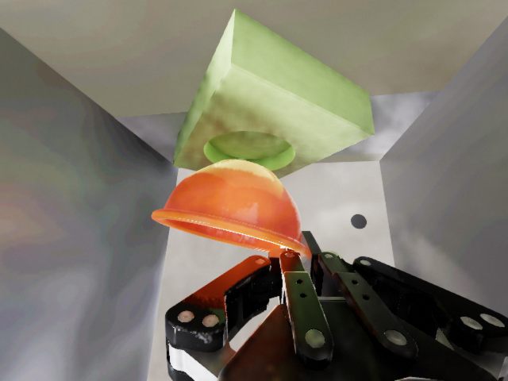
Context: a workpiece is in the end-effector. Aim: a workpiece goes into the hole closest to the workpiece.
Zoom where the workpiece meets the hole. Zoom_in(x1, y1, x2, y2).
zoom_in(140, 20, 340, 220)
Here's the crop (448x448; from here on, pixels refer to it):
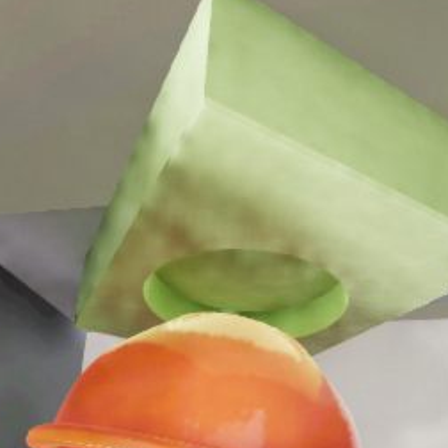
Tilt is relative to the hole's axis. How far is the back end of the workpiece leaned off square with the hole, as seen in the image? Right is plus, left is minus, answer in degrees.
-11°
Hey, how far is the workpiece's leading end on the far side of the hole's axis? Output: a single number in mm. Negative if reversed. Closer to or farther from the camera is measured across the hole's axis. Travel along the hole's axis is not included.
-15.3
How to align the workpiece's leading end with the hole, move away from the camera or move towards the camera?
Away
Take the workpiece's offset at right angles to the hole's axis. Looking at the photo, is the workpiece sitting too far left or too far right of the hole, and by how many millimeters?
Too far left, 1.7 mm
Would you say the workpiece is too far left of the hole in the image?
Yes
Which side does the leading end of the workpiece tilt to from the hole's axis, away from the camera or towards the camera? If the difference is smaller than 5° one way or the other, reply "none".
none
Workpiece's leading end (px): (239,345)
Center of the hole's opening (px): (245,304)
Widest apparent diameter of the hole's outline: 204 px
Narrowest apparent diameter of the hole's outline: 93 px
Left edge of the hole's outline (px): (144,299)
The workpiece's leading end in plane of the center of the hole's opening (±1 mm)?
No
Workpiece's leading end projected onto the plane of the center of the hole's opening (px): (242,286)
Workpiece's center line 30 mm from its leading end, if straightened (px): (235,428)
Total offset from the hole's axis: 15.3 mm
